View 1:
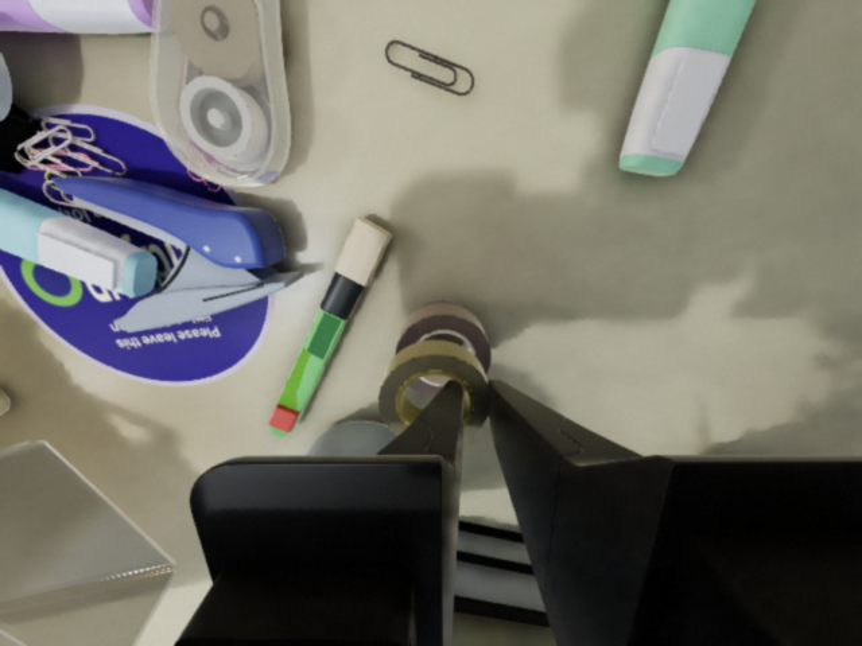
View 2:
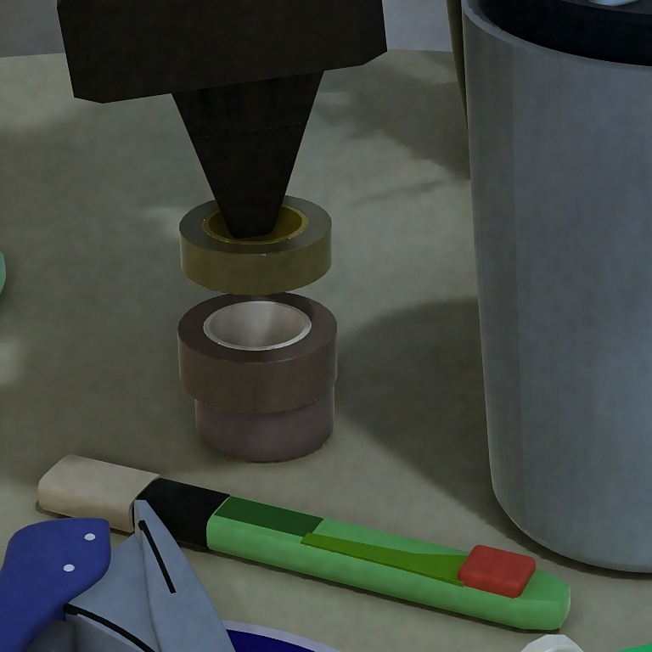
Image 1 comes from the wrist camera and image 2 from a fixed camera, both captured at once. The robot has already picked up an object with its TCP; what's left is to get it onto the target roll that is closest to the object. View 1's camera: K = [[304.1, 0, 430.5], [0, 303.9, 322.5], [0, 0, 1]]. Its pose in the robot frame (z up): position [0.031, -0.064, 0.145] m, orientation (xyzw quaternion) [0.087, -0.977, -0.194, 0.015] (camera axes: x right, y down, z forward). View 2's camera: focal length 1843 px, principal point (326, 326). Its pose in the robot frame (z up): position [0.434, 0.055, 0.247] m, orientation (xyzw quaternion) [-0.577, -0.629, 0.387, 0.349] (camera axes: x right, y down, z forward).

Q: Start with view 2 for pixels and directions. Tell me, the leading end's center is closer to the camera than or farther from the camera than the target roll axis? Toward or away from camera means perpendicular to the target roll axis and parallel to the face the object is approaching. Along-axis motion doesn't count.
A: closer

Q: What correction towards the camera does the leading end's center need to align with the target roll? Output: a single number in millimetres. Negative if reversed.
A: -4
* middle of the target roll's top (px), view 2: (257, 324)
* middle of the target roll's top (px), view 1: (443, 359)

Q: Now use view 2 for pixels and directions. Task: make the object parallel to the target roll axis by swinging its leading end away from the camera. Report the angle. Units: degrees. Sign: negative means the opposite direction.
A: 0

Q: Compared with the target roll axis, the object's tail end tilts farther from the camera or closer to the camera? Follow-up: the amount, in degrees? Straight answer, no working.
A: 0 deg
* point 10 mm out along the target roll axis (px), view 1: (443, 372)
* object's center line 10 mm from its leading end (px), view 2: (255, 226)
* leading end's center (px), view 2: (256, 262)
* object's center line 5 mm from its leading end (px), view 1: (434, 393)
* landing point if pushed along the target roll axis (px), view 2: (258, 331)

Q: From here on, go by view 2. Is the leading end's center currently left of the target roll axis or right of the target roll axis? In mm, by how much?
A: 0 mm
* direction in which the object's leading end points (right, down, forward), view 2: [0.02, 0.89, 0.45]
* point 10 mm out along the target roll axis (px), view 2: (256, 289)
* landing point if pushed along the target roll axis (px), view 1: (434, 360)
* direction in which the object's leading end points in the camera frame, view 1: [0.00, -0.37, 0.93]
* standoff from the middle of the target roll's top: 19 mm
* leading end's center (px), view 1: (434, 385)

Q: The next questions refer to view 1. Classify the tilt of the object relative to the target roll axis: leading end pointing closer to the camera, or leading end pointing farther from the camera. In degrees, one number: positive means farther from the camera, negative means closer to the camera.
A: 0
